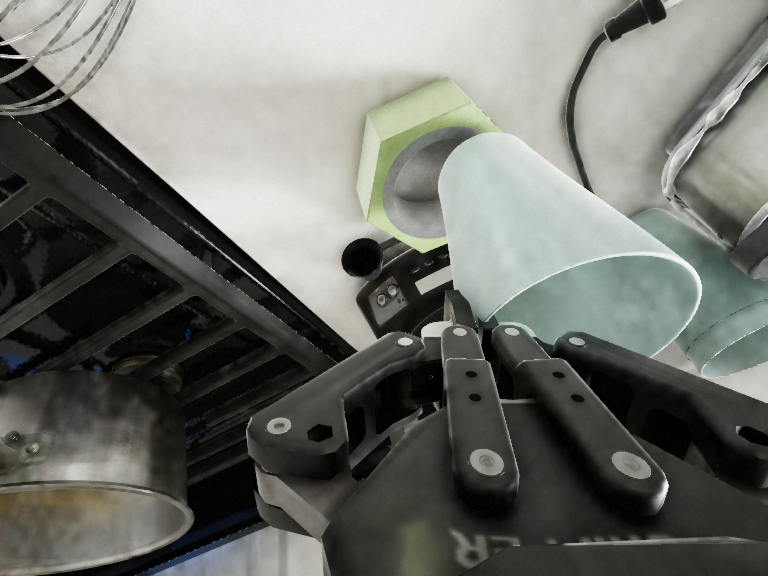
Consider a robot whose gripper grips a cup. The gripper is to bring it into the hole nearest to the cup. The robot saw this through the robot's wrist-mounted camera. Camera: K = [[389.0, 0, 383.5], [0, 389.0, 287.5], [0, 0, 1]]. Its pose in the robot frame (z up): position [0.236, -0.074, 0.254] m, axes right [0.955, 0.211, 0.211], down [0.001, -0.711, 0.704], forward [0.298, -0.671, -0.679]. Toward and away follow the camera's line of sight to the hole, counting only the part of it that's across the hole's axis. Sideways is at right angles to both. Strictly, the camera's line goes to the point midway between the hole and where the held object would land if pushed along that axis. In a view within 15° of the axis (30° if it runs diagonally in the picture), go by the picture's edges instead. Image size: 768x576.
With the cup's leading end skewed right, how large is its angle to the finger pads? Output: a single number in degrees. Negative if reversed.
-7
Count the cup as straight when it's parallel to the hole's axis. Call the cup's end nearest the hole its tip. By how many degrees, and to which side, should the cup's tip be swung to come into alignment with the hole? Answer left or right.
4 degrees, left
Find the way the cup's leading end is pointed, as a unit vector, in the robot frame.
[0.10, 0.00, -0.99]
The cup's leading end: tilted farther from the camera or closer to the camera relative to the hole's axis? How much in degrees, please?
4° farther
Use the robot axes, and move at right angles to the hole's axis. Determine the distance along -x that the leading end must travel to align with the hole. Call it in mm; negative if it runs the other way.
+17.0
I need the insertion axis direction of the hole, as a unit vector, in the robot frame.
[0.00, 0.00, -1.00]
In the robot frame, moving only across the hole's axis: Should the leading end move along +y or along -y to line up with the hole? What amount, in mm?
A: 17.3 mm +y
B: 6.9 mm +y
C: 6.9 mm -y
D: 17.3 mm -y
D
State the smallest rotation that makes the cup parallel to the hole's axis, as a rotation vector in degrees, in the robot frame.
[0, 6, 0]
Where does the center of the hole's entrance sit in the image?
[443, 188]
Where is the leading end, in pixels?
[483, 176]
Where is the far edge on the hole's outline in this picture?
[466, 219]
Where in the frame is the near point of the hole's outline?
[416, 152]
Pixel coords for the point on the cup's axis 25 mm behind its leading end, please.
[495, 197]
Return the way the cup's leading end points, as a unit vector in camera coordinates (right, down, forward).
[-0.11, -0.70, 0.70]
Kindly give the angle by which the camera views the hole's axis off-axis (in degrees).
38
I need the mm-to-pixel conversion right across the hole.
1.6
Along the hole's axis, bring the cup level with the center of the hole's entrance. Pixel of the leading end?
[476, 167]
